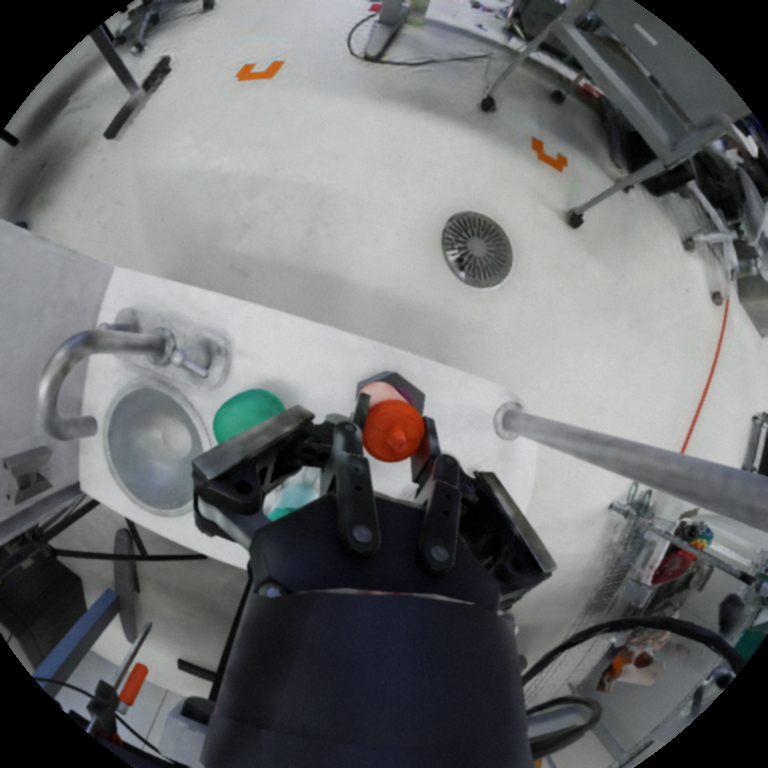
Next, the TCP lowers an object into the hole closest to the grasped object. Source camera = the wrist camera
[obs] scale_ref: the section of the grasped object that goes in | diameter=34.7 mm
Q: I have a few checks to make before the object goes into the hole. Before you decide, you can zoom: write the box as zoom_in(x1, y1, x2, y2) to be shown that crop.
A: zoom_in(320, 350, 440, 470)
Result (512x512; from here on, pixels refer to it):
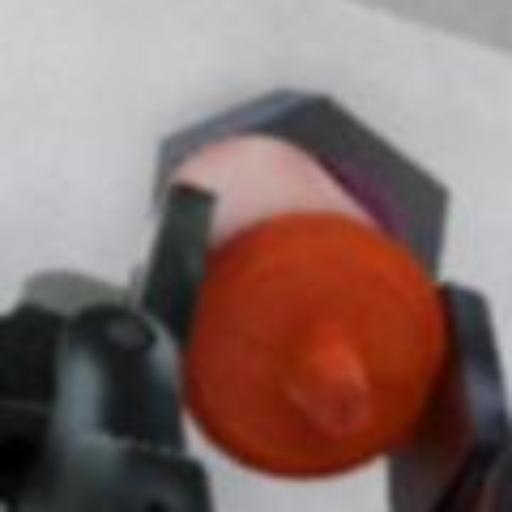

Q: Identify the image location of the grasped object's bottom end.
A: (248, 227)

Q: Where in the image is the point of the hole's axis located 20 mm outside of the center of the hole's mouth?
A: (323, 271)

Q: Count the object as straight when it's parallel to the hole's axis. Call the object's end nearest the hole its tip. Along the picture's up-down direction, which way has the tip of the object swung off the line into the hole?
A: Upward

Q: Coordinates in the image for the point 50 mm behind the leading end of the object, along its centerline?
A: (278, 288)

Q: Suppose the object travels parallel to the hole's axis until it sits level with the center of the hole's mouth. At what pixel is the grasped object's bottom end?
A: (245, 224)

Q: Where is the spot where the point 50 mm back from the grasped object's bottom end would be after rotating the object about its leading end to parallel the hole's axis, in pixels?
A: (285, 267)

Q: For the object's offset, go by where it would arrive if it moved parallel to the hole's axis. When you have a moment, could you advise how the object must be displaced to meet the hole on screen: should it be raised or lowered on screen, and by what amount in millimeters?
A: Lowered, 6 mm

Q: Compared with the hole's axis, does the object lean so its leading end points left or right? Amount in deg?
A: right, 1.2 degrees
